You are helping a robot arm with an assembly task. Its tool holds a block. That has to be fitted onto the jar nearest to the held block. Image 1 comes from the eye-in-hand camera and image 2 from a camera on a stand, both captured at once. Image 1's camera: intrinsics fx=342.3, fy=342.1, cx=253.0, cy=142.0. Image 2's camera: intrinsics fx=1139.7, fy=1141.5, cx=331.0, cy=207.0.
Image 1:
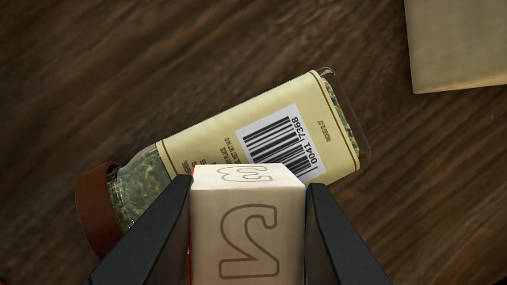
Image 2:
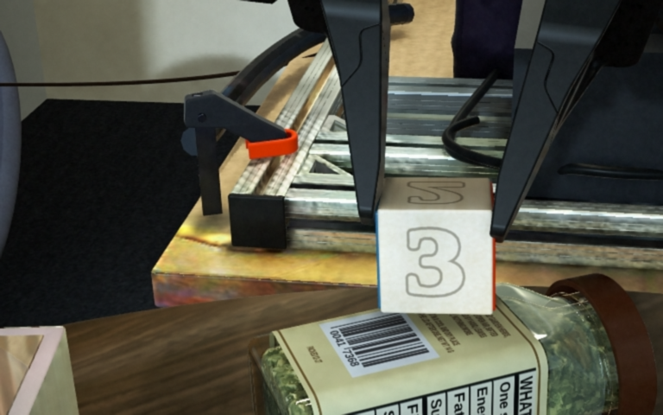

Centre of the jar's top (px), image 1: (240, 165)
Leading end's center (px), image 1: (239, 205)
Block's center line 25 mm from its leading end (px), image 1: (245, 233)
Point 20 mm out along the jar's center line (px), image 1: (244, 170)
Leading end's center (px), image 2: (437, 293)
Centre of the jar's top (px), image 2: (433, 331)
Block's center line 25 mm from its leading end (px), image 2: (437, 208)
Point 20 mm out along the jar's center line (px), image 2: (433, 266)
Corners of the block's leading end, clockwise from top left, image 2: (384, 273), (492, 274), (495, 315), (377, 313)
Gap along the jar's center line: 0.4 cm
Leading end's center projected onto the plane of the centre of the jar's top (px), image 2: (437, 306)
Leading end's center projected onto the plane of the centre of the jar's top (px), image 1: (239, 203)

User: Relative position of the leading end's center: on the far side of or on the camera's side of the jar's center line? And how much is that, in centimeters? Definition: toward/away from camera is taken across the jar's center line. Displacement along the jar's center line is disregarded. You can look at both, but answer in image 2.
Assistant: Far side, 1.3 cm

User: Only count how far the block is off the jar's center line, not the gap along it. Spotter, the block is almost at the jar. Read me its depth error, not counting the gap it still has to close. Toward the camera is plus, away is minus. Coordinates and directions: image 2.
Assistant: -13 mm

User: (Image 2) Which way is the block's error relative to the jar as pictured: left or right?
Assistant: Right

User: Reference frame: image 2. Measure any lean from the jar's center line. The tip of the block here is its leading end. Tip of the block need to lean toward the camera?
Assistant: No

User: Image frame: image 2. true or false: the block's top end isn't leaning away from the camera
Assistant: false

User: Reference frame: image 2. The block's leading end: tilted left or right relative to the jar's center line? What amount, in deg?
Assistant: Right, 1 deg

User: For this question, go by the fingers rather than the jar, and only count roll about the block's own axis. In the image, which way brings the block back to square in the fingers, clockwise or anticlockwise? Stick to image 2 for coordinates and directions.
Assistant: clockwise

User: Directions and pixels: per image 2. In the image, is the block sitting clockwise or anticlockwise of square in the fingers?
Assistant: anticlockwise
